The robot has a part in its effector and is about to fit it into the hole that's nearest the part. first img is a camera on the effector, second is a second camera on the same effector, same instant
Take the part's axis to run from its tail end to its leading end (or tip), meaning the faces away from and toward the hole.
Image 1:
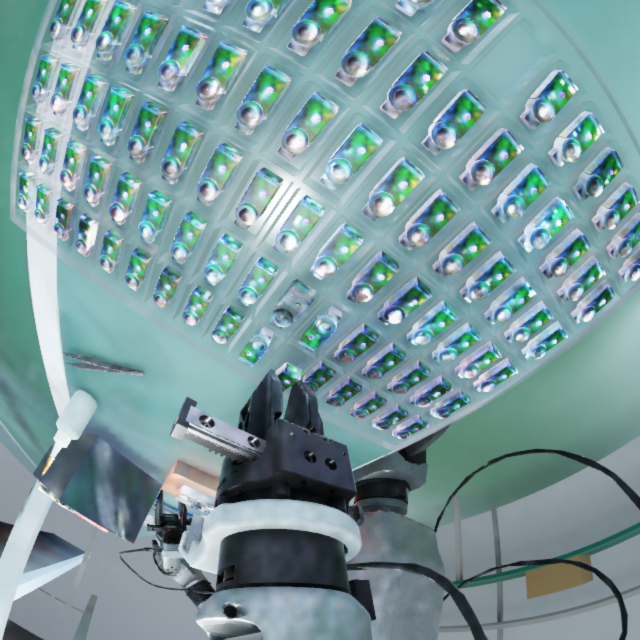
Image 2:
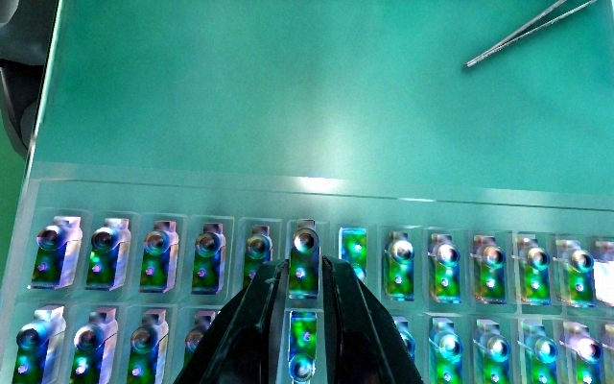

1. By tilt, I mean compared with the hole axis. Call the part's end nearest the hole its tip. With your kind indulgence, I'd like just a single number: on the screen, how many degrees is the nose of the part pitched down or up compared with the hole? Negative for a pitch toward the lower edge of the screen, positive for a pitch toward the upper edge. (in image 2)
-6°

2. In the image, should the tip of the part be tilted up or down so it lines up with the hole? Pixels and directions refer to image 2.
up

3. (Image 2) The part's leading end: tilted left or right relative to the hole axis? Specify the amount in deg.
right, 3°

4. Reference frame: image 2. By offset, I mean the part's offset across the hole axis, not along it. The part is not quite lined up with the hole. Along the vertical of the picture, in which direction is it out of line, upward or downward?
Upward

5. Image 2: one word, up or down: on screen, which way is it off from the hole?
up
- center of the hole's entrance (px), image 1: [285, 366]
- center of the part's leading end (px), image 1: [282, 375]
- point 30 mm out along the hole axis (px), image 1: [275, 402]
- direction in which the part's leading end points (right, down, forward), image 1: [0.15, -0.71, 0.68]
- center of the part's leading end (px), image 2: [305, 255]
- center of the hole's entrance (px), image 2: [306, 262]
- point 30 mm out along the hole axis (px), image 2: [310, 280]
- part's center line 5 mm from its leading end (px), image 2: [305, 256]
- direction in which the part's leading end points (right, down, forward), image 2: [0.00, 0.23, 0.97]
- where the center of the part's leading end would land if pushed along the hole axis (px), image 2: [304, 253]
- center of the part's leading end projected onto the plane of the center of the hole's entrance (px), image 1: [284, 370]
